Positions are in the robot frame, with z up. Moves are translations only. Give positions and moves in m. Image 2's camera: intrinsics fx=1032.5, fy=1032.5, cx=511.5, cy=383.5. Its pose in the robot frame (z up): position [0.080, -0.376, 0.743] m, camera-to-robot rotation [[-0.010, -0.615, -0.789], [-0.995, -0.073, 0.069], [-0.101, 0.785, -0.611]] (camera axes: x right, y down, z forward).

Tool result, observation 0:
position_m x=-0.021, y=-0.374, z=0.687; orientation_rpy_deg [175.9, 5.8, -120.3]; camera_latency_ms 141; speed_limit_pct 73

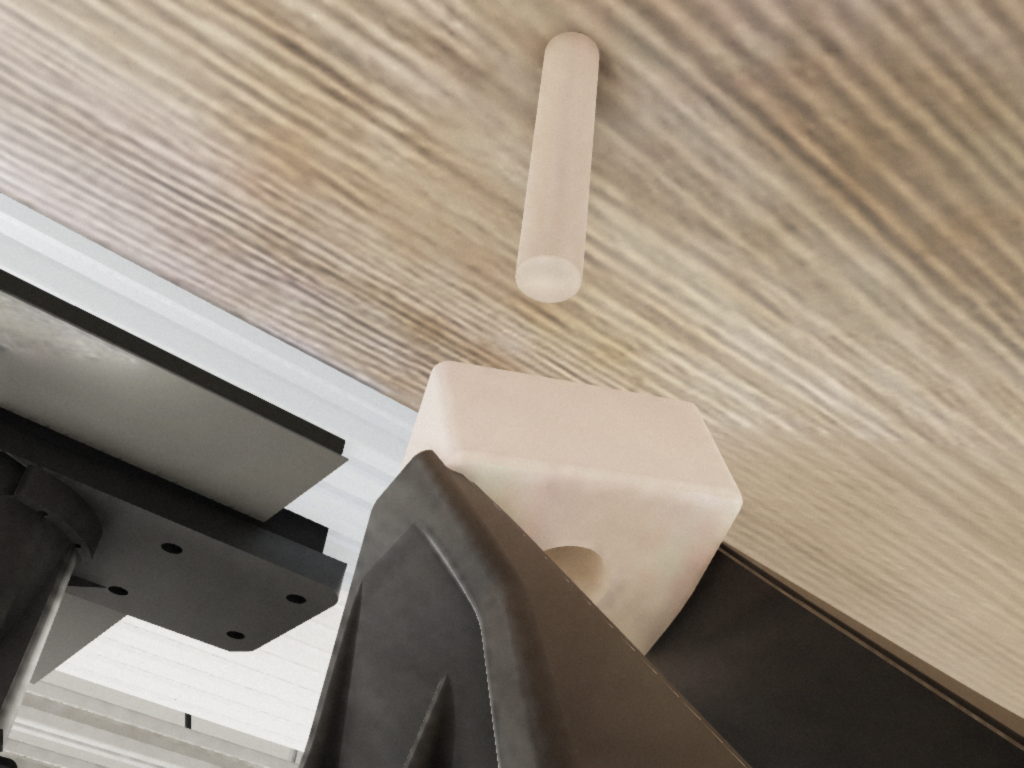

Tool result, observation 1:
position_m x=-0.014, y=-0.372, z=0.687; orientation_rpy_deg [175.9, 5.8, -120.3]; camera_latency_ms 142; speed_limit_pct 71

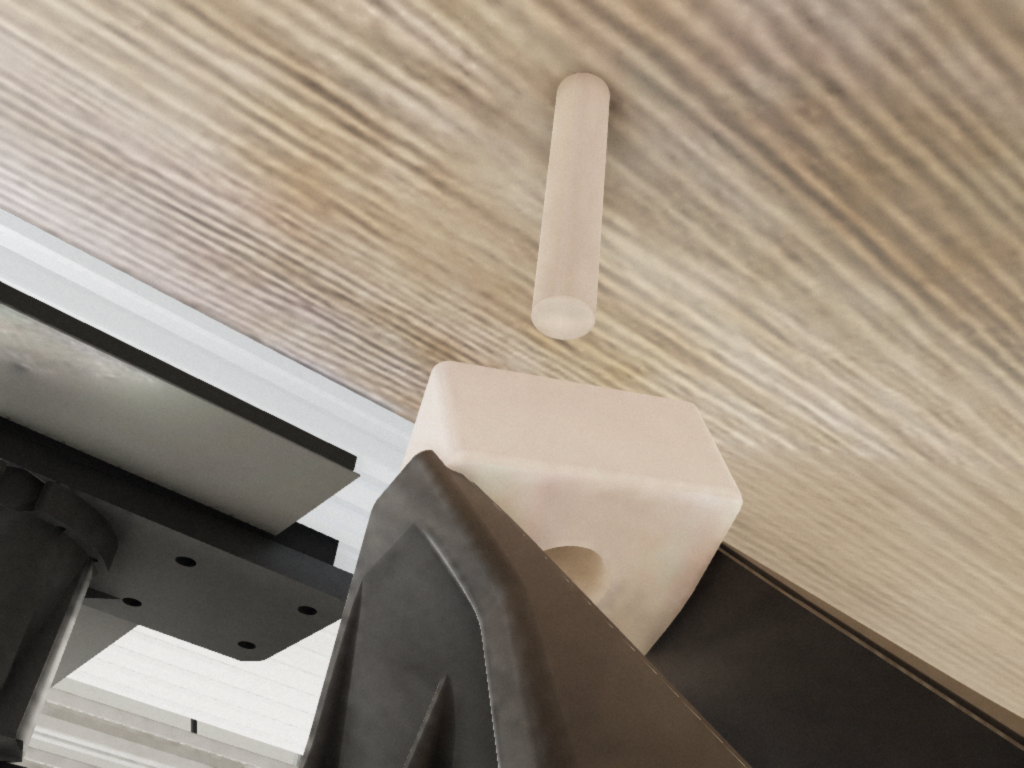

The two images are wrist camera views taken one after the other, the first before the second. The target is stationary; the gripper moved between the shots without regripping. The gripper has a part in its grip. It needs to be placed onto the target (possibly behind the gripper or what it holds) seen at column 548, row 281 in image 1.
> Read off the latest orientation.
[175.9, 5.8, -120.3]
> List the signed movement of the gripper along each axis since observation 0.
x=0.007, y=0.002, z=0.000
